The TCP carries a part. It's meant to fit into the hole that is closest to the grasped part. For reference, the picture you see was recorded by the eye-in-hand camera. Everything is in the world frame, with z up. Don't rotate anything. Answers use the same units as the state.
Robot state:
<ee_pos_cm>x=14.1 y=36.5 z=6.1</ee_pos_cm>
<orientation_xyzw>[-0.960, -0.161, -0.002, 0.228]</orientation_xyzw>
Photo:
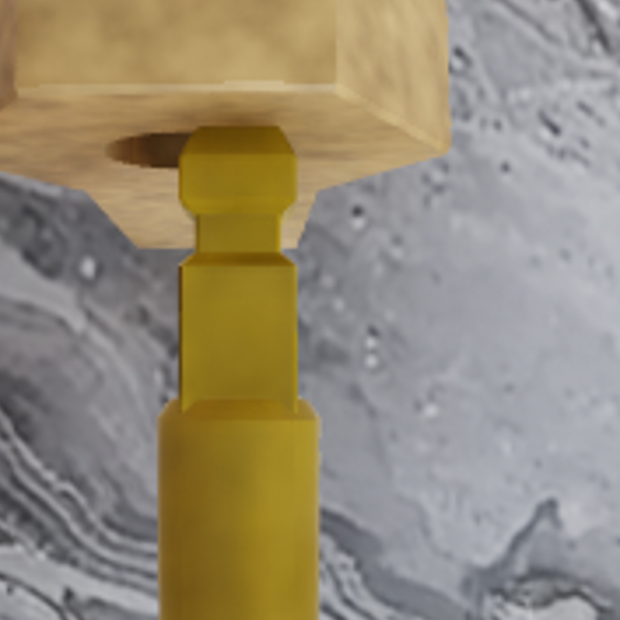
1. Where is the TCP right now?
x=14.1 y=36.5 z=6.1
